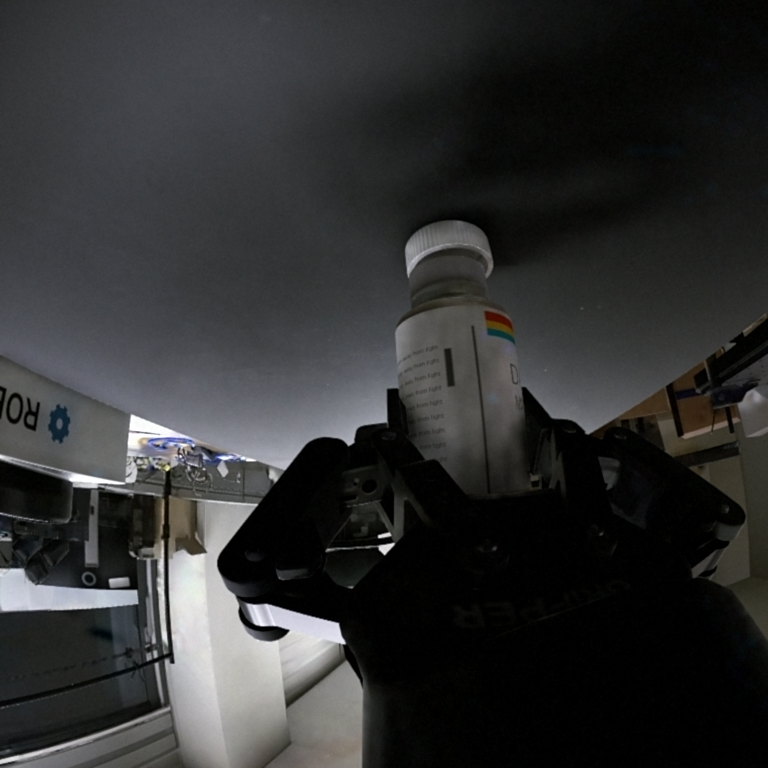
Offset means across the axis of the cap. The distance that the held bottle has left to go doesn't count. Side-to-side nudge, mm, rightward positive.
2.0 mm
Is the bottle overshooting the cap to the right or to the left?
left
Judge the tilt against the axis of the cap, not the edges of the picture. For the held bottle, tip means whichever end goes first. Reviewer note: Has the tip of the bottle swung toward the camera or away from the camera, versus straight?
The tip has swung 4° toward the camera.
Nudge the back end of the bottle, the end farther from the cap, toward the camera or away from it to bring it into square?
Toward the camera
